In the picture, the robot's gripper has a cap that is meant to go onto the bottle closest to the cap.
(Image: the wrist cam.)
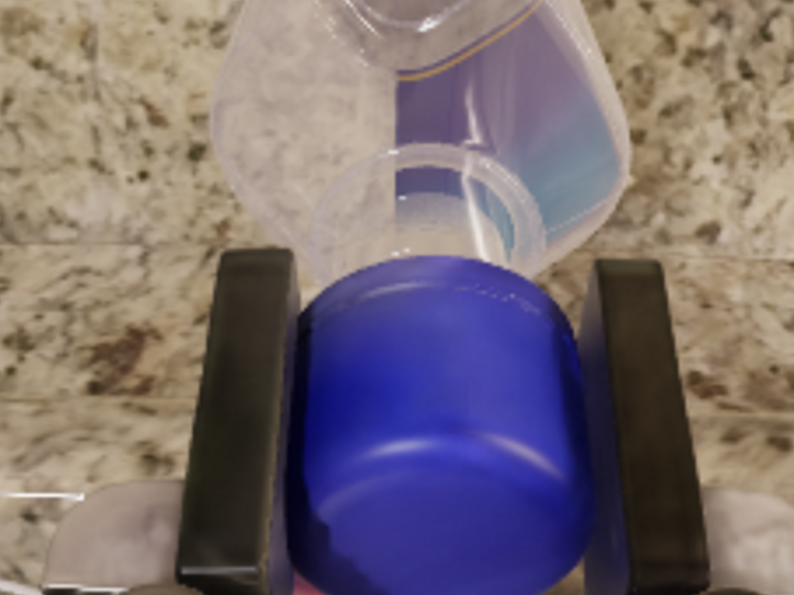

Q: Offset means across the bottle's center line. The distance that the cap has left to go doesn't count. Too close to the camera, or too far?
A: Too close.

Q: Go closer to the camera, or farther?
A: Farther.

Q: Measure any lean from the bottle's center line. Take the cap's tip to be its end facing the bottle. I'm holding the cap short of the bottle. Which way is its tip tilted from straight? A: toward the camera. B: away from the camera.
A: A

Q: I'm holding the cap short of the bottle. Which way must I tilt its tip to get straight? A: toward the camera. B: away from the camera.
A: B
